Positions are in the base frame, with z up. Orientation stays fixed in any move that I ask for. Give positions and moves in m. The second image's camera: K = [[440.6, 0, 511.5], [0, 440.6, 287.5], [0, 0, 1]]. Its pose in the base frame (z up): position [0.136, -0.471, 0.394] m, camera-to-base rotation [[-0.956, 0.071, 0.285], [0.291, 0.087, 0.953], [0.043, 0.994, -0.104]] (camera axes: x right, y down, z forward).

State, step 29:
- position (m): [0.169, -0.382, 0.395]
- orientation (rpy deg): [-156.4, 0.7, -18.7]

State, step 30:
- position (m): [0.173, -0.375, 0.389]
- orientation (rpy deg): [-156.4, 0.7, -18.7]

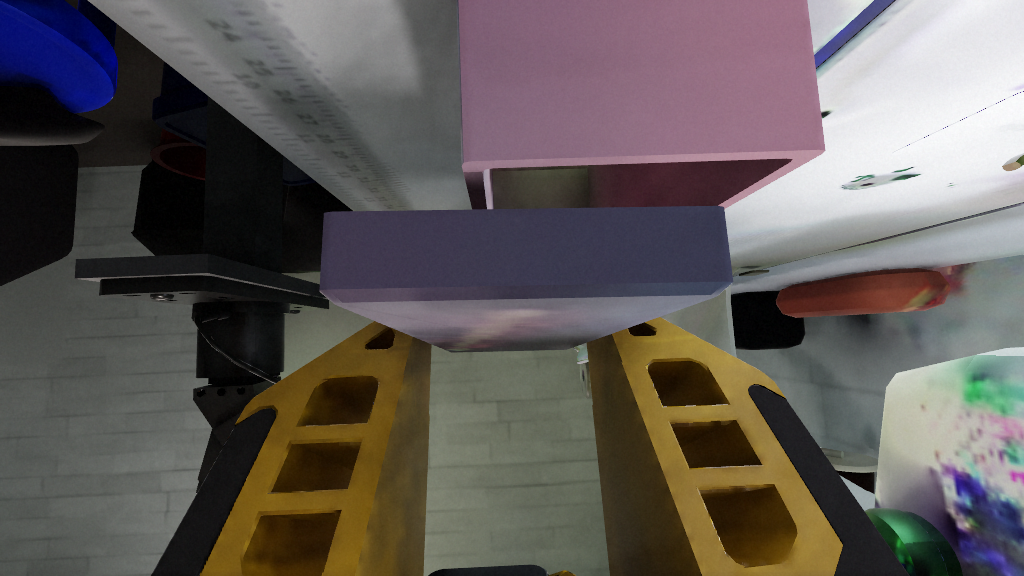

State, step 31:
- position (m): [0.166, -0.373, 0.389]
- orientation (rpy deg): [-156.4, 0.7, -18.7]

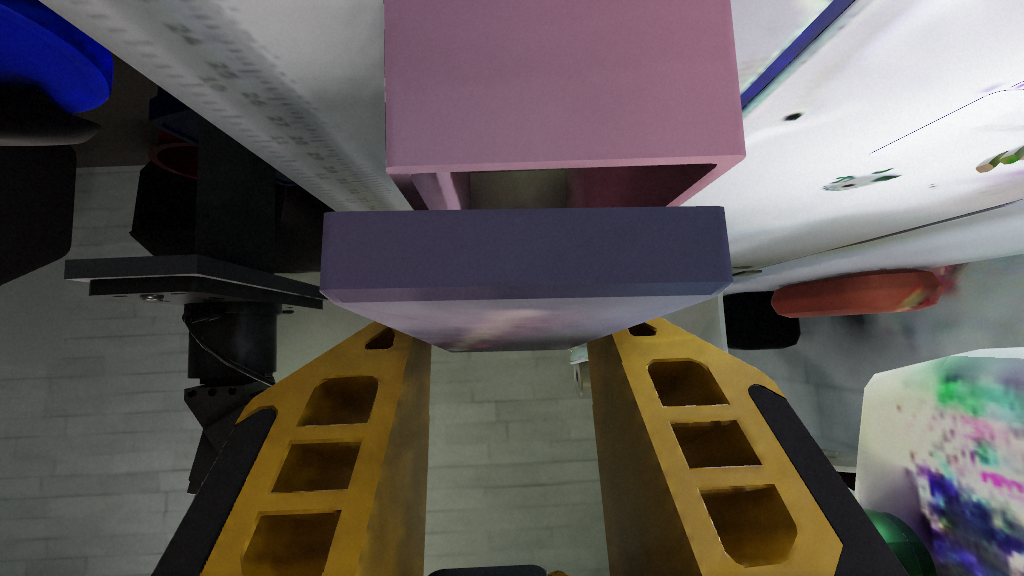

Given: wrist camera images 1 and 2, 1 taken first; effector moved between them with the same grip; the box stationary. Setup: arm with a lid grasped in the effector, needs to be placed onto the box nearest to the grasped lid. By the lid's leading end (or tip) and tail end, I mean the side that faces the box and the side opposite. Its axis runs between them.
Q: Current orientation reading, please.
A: [-156.4, 0.7, -18.7]
